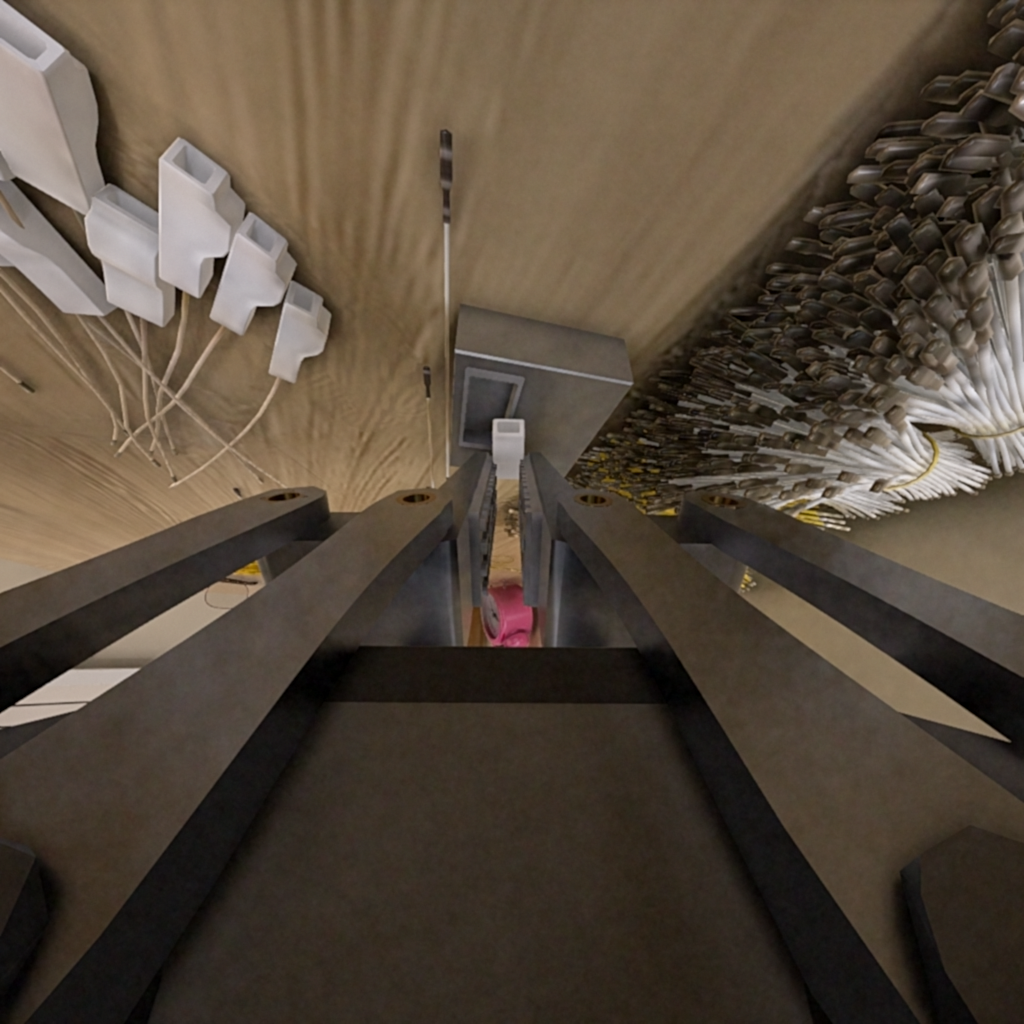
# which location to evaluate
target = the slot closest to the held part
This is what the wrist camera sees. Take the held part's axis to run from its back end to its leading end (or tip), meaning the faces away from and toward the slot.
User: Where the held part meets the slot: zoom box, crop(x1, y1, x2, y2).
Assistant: crop(440, 360, 600, 520)
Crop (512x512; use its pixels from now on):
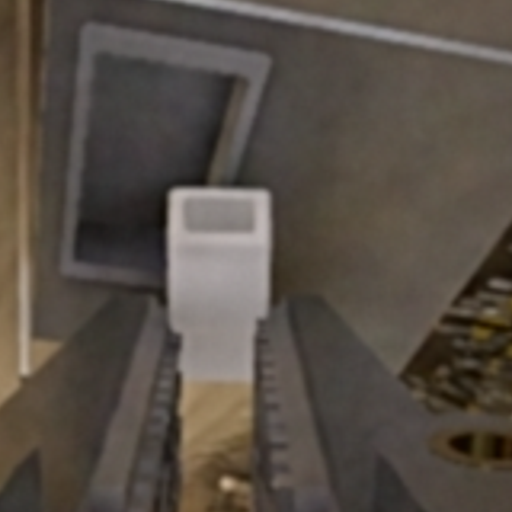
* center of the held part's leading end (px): (219, 269)
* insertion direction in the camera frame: [0.00, -0.92, 0.40]
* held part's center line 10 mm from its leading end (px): (218, 346)
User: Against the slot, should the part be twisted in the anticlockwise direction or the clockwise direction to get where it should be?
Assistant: clockwise
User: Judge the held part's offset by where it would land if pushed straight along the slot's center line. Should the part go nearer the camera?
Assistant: Yes
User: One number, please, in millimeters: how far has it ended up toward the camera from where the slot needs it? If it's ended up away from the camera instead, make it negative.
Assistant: -10.0 mm
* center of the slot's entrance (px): (150, 181)
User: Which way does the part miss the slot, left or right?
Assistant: right
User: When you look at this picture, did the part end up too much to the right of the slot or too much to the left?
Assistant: right
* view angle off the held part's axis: 53°
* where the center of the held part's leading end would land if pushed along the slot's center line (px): (219, 244)
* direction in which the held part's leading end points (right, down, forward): [0.01, -0.91, 0.41]
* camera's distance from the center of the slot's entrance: 10.6 cm
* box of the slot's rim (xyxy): [71, 49, 251, 277]
